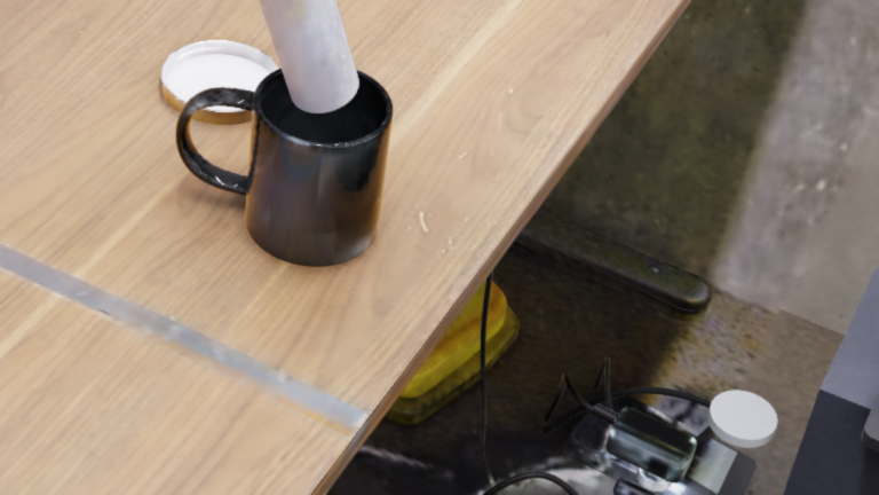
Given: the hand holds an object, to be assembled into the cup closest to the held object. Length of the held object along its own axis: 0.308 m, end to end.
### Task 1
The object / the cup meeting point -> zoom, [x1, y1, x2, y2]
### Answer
[220, 0, 460, 240]
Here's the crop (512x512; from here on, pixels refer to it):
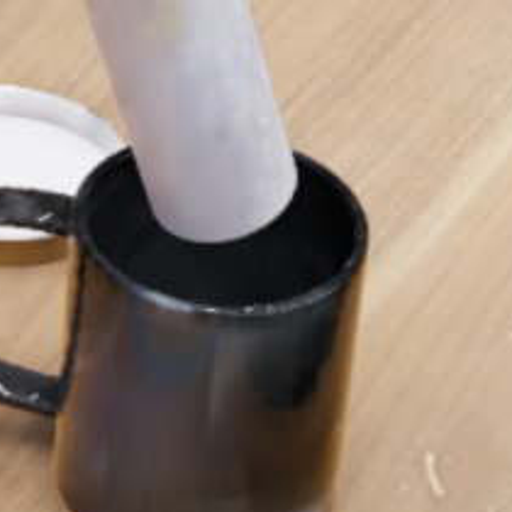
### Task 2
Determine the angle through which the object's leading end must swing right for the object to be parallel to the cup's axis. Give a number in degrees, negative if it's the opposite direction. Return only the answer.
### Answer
-16.5
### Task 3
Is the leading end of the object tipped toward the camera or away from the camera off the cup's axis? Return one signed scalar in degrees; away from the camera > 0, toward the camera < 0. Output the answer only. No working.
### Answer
8.6
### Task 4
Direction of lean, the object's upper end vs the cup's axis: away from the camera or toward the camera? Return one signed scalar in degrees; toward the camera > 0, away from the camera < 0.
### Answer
8.6
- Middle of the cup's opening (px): (221, 218)
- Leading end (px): (224, 190)
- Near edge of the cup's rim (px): (212, 304)
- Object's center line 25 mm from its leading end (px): (206, 131)
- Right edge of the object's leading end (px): (298, 182)
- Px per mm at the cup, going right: 3.3
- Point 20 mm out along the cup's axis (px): (226, 165)
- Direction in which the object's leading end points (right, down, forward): [0.17, 0.65, 0.74]
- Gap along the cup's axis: 10.8 mm
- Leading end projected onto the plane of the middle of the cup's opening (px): (221, 218)
